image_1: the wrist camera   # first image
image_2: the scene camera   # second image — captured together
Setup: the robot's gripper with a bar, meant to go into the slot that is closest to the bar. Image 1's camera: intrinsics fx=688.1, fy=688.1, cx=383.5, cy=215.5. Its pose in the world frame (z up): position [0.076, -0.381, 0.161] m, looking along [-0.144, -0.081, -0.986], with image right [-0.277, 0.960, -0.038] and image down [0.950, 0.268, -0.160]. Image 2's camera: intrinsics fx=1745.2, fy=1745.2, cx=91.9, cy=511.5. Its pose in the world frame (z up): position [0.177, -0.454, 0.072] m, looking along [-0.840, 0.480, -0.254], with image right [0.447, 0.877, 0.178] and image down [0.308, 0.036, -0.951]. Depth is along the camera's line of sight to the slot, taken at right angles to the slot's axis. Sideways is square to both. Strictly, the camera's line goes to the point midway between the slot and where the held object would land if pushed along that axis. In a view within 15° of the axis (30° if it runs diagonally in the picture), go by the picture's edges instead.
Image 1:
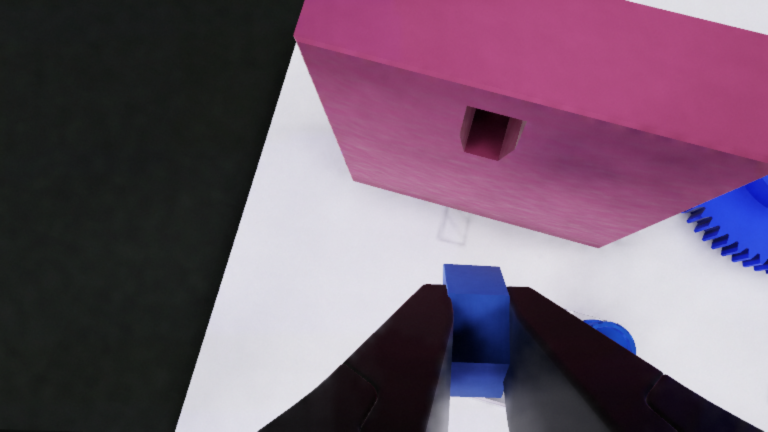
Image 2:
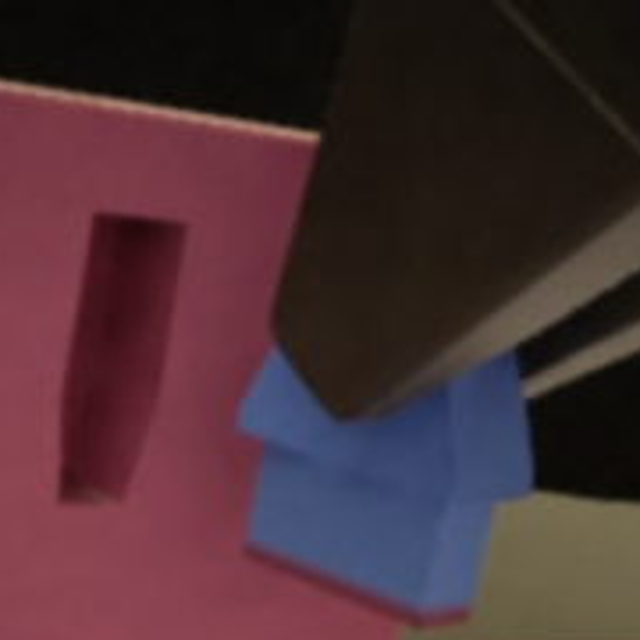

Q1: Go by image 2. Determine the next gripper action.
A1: Tilt the bar's back end 6° toward the bottom of the picture and 14° nearer to the camera, pivoting on its leading end. Move the bar 3.8 mm toward the bottom of the picture and 1.6 mm nearer to the camera. Then guide it straight in.
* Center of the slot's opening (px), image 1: [488, 137]
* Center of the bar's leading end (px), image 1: [472, 263]
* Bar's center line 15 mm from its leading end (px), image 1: [472, 356]
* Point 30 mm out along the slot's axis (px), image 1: [443, 304]
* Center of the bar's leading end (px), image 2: [280, 395]
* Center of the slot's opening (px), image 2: [116, 364]
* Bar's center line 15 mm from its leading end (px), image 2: [428, 442]
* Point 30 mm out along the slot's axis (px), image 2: [296, 457]
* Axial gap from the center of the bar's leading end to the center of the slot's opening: 22.4 mm
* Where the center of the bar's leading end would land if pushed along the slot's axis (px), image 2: [148, 333]
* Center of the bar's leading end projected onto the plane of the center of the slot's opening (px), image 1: [506, 136]
